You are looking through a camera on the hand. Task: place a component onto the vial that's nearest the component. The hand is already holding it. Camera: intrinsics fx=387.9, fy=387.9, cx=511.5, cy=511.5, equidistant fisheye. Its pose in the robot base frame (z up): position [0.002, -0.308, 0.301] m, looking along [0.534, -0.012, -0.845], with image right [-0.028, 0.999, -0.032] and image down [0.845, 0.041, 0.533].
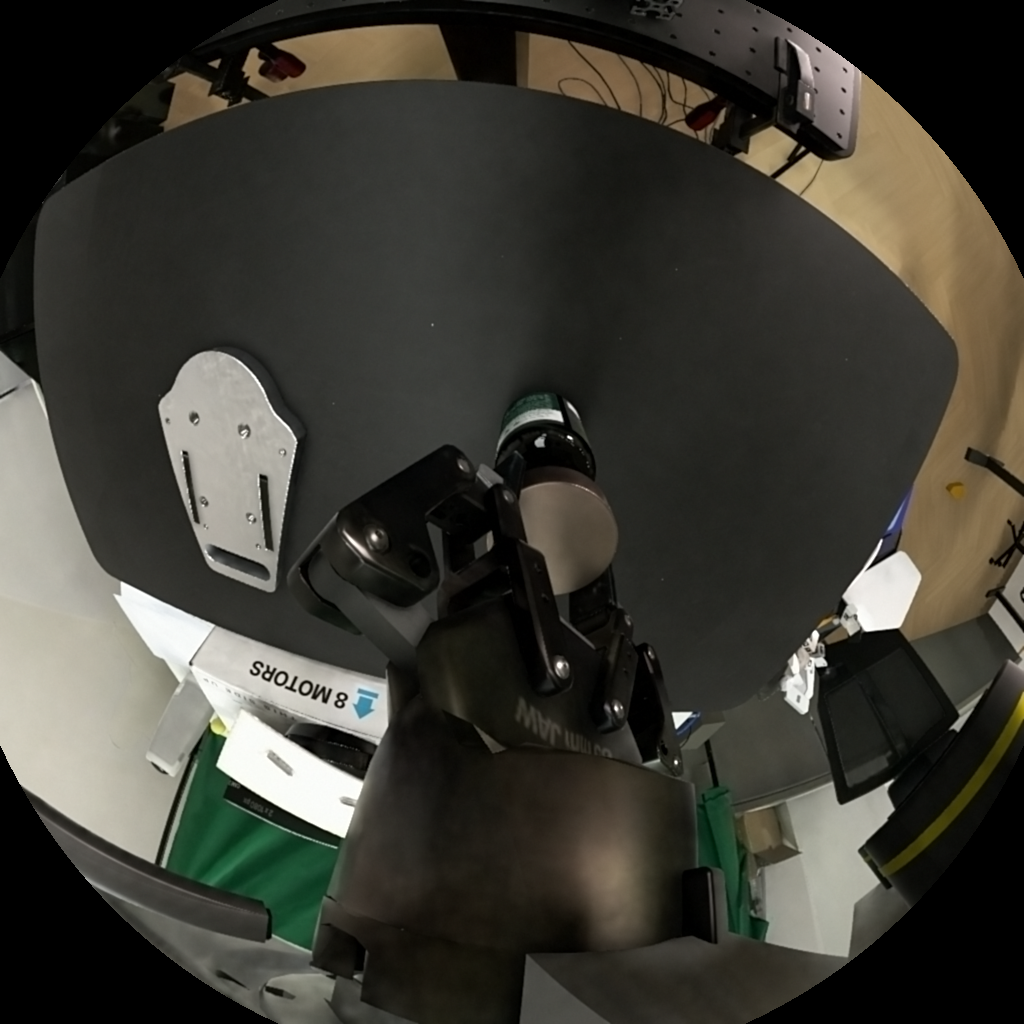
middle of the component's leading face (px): (550, 522)
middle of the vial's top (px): (547, 495)
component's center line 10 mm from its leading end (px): (551, 534)
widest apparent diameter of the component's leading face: 120 px
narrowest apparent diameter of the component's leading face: 106 px
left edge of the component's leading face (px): (490, 528)
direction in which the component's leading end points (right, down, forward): [0.03, -0.45, 0.89]
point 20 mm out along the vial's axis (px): (549, 515)
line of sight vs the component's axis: 28.7 deg
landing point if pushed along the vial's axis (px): (545, 478)
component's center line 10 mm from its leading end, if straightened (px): (551, 536)
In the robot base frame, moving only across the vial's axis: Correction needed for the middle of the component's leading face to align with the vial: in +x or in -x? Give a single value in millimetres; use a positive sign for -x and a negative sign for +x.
-10.9
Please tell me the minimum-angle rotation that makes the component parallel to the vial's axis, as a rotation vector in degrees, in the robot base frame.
[0, 5, 0]
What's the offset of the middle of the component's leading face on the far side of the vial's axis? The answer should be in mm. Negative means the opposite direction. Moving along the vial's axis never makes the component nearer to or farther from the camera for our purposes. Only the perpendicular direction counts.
-11.1
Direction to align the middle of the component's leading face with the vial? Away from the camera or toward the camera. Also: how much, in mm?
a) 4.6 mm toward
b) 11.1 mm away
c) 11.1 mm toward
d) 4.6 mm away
b
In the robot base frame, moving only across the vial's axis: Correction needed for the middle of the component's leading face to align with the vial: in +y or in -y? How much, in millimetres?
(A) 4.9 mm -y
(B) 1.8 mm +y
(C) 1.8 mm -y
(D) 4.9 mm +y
B
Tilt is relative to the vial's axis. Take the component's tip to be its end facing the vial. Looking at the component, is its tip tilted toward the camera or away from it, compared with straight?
away
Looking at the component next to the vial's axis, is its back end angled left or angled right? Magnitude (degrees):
right, 0.8 deg
